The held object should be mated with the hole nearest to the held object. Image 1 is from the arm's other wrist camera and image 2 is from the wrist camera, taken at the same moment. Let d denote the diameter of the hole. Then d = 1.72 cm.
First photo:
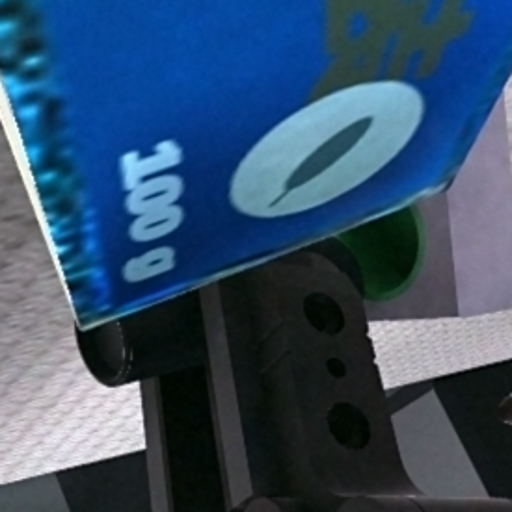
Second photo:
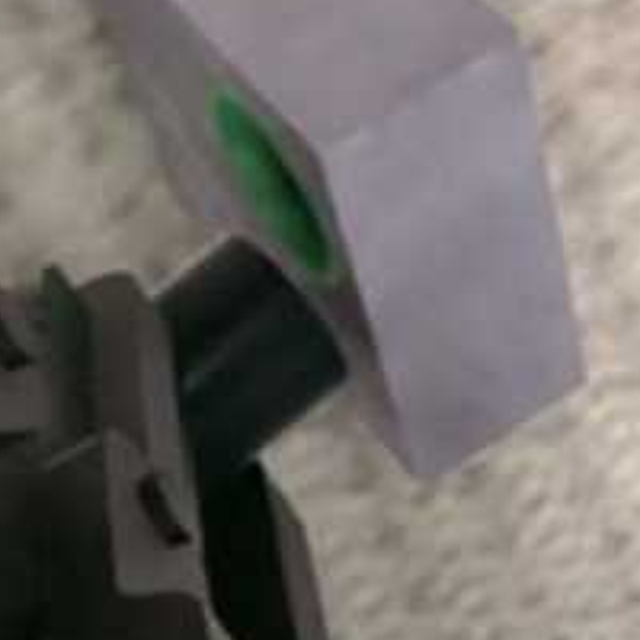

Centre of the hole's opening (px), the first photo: (375, 240)
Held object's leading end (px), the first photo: (330, 282)
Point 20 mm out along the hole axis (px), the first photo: (289, 248)
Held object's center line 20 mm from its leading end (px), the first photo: (236, 305)
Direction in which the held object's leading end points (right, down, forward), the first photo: [0.75, -0.20, 0.63]
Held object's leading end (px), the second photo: (289, 306)
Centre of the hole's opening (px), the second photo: (272, 185)
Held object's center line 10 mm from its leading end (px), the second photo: (196, 381)
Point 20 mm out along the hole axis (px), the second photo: (65, 311)
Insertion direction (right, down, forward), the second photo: [0.84, -0.51, 0.18]
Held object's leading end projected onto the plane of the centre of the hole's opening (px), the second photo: (327, 283)
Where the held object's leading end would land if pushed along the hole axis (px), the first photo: (345, 280)
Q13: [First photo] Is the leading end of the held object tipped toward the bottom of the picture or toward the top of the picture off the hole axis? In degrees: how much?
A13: 5° up
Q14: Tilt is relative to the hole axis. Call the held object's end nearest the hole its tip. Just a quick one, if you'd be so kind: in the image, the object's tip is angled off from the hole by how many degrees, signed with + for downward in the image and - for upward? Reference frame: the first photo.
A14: -5°
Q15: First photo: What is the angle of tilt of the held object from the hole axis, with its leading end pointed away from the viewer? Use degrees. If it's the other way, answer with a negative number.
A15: -5
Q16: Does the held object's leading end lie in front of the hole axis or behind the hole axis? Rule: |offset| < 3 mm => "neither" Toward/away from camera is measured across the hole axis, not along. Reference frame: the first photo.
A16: Behind
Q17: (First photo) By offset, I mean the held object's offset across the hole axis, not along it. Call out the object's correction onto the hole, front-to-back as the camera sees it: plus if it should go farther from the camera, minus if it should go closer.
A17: -7.2 mm
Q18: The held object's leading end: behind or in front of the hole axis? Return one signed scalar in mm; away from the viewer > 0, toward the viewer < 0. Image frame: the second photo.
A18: +1.6
